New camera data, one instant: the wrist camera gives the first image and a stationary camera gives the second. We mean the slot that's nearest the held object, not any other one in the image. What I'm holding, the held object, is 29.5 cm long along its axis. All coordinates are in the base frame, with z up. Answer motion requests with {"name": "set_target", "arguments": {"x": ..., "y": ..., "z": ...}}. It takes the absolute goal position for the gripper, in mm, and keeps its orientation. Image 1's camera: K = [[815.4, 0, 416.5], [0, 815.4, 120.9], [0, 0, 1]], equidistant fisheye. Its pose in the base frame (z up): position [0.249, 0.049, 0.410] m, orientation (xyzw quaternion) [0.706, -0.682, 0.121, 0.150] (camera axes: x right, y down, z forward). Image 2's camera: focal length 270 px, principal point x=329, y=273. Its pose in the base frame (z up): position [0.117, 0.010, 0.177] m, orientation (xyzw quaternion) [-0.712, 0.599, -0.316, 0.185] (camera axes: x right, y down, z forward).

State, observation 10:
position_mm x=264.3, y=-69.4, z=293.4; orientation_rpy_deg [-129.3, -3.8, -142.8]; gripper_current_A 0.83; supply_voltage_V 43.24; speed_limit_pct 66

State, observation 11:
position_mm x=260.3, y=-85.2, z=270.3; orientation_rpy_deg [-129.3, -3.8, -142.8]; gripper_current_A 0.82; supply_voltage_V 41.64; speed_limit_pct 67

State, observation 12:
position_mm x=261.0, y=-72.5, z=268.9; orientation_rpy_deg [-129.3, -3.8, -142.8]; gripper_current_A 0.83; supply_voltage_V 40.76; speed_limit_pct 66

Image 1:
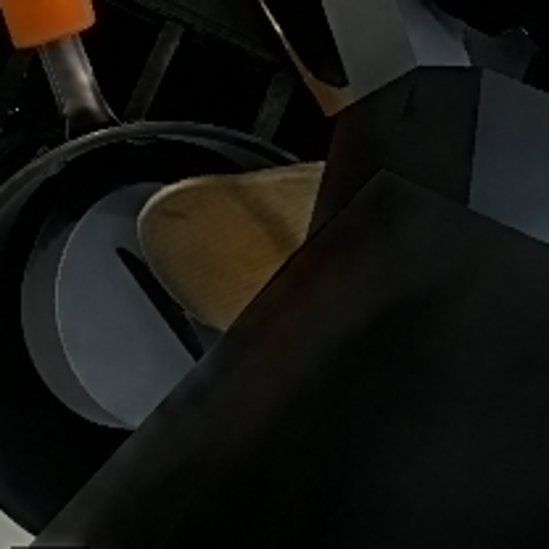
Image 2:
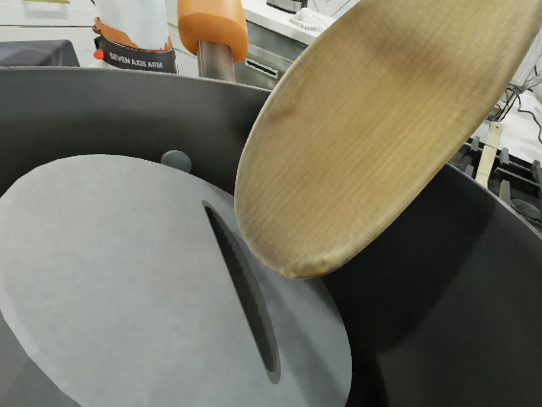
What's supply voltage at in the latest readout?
40.76 V
